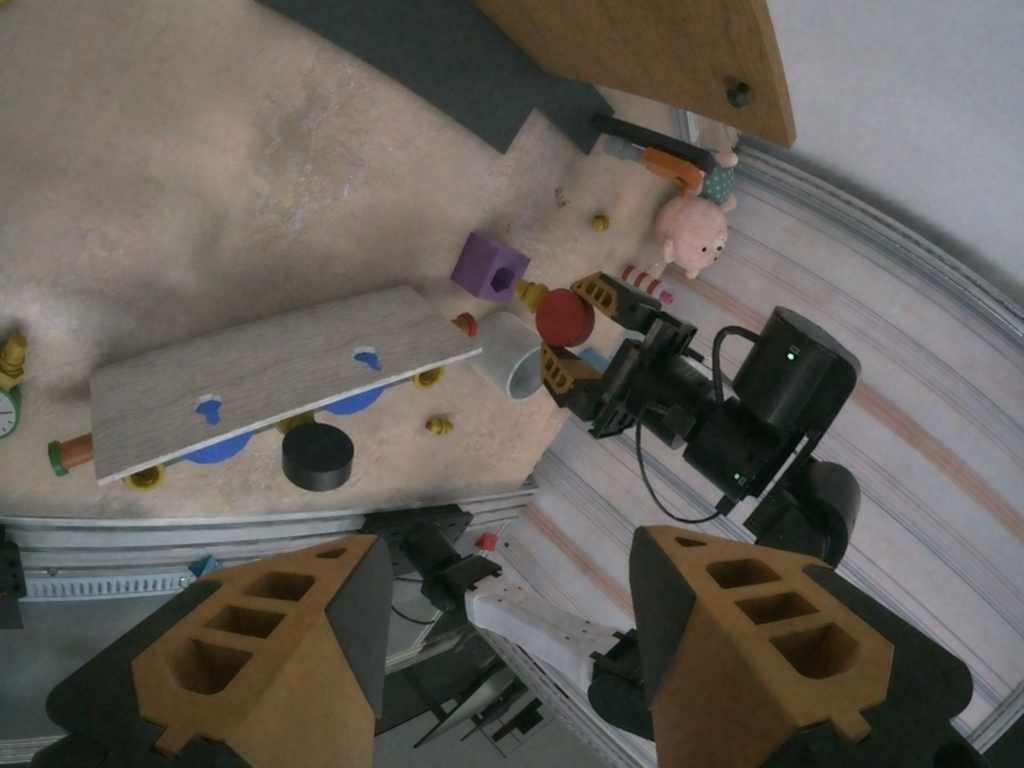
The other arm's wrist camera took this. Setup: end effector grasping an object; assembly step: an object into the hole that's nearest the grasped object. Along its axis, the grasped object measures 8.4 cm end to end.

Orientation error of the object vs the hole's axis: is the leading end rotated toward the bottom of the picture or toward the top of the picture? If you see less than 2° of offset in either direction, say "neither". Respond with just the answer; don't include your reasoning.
neither
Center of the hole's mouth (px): [502, 279]
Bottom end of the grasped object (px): [518, 285]
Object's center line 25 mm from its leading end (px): [537, 298]
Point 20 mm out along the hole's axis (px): [517, 288]
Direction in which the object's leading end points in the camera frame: [-0.64, -0.57, 0.51]
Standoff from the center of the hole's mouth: 19.9 mm
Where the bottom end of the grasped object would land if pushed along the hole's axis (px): [504, 275]
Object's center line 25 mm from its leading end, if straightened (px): [537, 297]
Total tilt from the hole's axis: 1°
